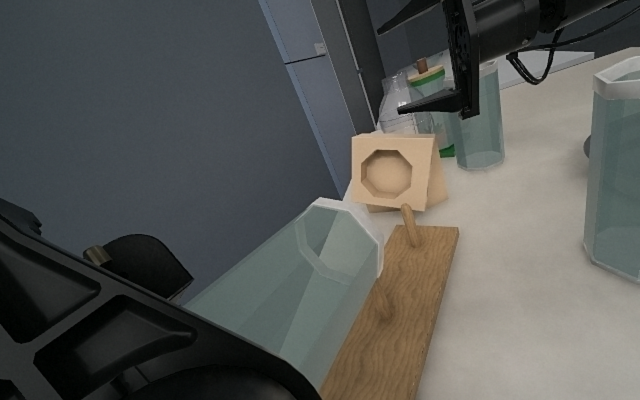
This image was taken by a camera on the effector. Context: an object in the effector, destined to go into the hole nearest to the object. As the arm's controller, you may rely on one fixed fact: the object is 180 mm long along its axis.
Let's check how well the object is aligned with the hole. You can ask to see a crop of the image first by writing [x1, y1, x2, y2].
[160, 80, 460, 380]
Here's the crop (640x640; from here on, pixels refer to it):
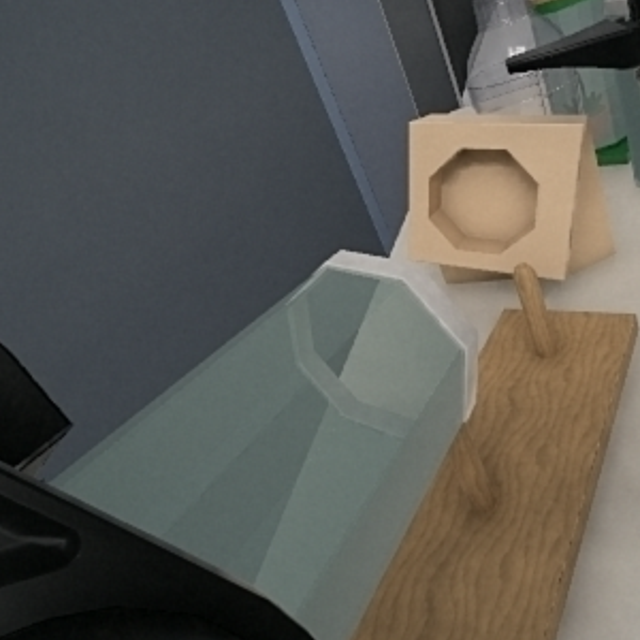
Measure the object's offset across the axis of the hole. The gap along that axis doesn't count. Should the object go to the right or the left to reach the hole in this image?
The left
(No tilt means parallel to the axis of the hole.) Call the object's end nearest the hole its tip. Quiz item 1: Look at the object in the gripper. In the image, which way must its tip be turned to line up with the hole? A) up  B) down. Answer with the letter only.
B
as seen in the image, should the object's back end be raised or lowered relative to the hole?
it should be raised.
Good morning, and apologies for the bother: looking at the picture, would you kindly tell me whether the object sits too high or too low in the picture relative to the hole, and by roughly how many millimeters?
Too low, by 5 mm
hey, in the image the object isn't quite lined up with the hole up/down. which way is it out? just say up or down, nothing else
down
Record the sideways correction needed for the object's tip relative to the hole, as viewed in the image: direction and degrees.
Left, 5°
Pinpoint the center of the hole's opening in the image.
(480, 202)
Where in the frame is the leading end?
(383, 341)
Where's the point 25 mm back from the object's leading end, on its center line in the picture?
(352, 377)
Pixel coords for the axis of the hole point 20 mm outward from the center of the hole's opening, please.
(474, 209)
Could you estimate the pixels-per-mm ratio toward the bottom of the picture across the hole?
1.3
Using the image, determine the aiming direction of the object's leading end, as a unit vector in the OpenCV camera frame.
[0.52, -0.41, 0.75]
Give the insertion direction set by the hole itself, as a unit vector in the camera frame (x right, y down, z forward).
[0.45, -0.34, 0.83]
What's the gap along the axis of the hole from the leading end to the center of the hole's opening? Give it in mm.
Can't tell exactly from this far: roughly 177 to 218 mm. A closer look would settle it.
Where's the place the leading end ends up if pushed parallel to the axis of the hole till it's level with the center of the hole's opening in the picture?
(488, 209)
